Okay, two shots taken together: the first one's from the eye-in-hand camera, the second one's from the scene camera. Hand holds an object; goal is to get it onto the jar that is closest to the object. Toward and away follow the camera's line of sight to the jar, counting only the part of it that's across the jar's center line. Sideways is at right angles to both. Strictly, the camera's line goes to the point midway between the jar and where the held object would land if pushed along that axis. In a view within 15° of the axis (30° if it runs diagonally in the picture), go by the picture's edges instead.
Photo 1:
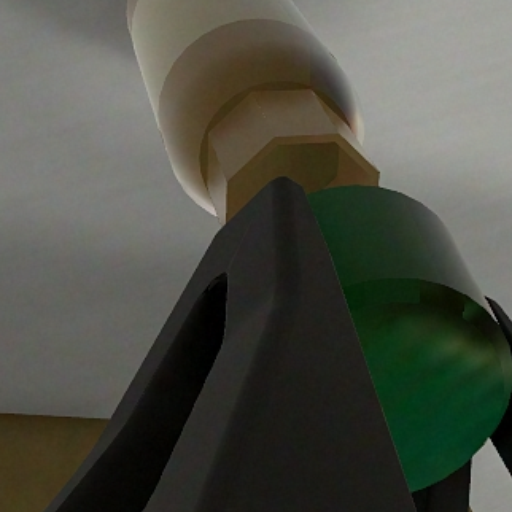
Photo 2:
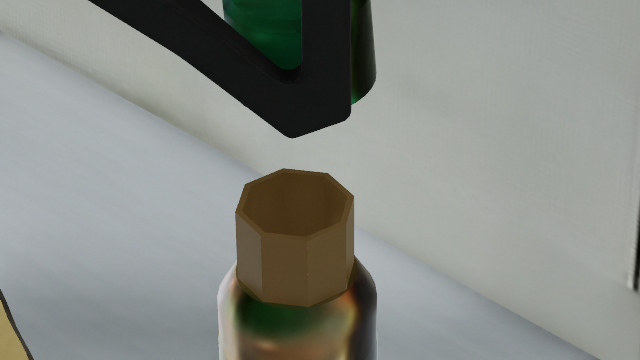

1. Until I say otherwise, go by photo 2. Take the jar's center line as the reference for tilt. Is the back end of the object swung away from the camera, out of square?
Yes

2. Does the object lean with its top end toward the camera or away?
away

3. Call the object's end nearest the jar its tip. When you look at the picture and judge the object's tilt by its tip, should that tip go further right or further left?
The tip should go further left.

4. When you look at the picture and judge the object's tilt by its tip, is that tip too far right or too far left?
The tip is too far right.

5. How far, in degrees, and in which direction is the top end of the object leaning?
3.2° to the left

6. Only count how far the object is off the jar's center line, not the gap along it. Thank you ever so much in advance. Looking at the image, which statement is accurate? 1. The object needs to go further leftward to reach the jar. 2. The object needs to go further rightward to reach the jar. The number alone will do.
1

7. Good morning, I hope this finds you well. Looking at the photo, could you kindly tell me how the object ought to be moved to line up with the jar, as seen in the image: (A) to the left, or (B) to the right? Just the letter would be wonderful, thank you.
A

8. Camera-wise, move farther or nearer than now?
Nearer

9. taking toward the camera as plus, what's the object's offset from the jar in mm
-3 mm

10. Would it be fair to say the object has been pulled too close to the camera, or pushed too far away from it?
pushed
